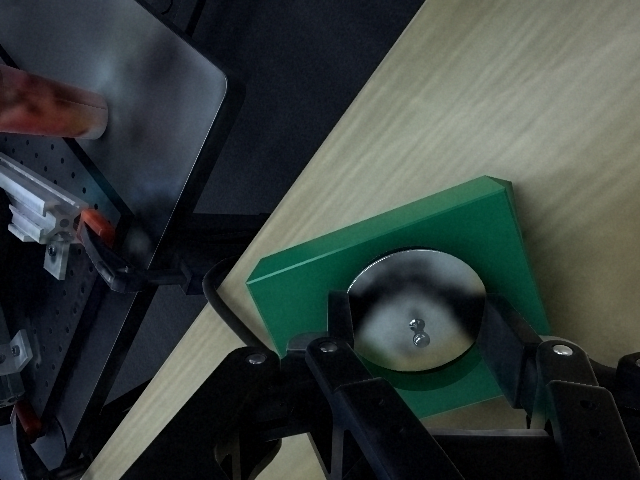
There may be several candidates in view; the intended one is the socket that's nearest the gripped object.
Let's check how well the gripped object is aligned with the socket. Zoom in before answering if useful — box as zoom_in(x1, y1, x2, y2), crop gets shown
zoom_in(240, 60, 570, 390)
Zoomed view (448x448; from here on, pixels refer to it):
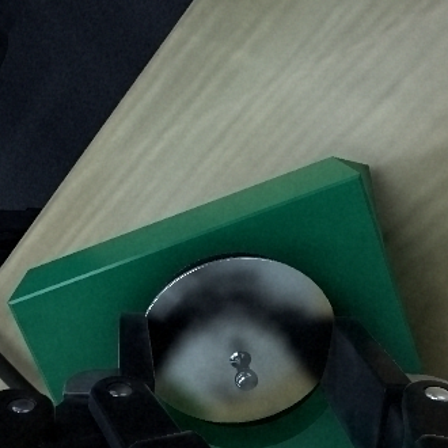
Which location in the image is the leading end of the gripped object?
[231, 328]
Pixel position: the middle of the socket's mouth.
[242, 364]
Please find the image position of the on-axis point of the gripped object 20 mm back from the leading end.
[245, 375]
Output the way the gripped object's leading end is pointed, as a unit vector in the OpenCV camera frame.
[0.01, -0.44, 0.90]
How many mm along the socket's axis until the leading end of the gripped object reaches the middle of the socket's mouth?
4.8 mm
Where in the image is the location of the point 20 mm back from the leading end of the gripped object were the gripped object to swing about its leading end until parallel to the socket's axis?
[239, 362]
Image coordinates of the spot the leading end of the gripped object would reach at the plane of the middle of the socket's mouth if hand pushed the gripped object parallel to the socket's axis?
[230, 321]
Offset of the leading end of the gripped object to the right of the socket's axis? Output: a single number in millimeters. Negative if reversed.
-0.6
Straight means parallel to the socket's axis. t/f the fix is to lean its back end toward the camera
true
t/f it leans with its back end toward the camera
false
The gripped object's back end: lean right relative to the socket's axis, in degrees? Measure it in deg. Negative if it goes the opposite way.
1.4
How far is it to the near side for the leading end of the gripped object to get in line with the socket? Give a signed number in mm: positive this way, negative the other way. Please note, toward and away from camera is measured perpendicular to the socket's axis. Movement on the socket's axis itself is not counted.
-13.2
